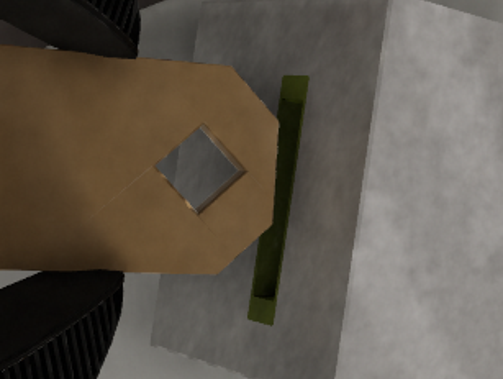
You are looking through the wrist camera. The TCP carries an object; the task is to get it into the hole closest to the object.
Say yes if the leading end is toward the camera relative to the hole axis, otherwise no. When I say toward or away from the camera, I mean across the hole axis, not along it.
yes
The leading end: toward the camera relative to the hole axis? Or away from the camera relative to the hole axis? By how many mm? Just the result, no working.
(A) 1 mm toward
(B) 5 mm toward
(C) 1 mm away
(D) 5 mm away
B
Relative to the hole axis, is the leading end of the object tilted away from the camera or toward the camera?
toward
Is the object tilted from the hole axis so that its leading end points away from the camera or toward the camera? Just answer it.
toward
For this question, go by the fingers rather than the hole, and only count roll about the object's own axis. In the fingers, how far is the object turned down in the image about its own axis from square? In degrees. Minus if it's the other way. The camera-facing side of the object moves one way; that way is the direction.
-1
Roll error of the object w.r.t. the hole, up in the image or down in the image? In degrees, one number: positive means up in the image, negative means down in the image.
2
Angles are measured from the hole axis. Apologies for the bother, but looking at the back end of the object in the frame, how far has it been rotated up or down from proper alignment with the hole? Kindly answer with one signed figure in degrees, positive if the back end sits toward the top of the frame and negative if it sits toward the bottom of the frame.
-4°
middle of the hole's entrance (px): [278, 198]
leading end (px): [272, 172]
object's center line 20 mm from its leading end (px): [155, 165]
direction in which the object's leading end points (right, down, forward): [0.90, 0.07, 0.43]
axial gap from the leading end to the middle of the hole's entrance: 5 mm
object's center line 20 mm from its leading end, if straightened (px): [171, 158]
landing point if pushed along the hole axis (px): [296, 176]
